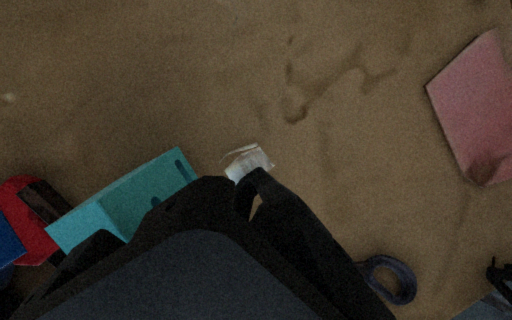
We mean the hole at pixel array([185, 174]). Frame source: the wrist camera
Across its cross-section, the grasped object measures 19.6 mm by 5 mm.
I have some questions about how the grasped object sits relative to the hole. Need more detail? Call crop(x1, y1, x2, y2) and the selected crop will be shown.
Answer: crop(160, 120, 330, 290)
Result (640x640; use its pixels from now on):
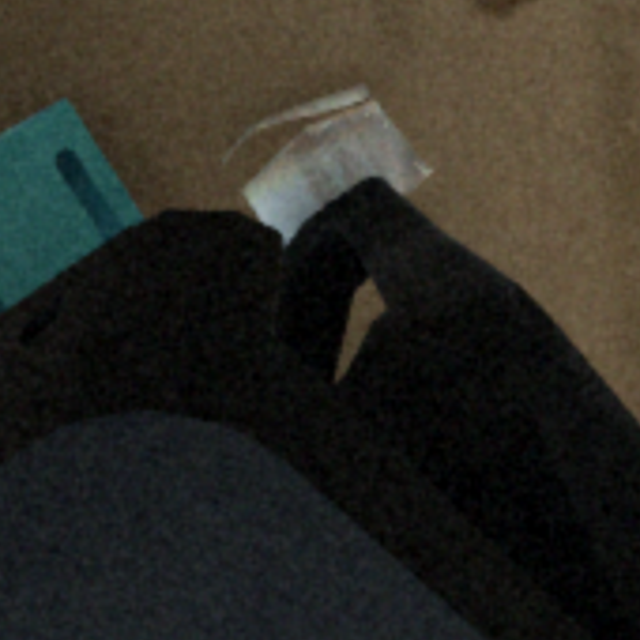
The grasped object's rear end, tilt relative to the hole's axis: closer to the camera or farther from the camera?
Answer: farther
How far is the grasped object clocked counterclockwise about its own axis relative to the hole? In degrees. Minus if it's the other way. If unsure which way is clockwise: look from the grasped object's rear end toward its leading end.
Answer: +4
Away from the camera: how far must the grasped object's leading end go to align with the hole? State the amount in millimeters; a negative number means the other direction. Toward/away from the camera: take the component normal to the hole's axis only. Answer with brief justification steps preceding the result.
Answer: Leading end at [264, 224], hole at [95, 205]
Gap along the axis ≈ 30.2 mm
Pushed straight in, it lands at [110, 298]
Its miss has a component of 28.7 px closer to the camera
Scale that way ≈ 3.09 px/mm
Offset = 28.7 / 3.09 = 9.3 mm
Final answer: +9.3
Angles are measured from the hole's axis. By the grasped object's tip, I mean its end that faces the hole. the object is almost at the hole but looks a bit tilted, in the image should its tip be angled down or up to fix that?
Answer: its tip should be angled up.
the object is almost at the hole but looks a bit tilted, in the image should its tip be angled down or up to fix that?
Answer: its tip should be angled up.
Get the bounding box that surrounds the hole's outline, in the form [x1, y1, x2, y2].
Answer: [50, 144, 137, 268]
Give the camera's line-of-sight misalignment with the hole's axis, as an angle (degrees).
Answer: 60
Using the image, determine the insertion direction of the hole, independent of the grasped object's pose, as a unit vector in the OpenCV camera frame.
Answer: [-0.87, 0.43, 0.25]
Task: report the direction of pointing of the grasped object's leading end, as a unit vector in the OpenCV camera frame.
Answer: [-0.85, 0.52, 0.01]
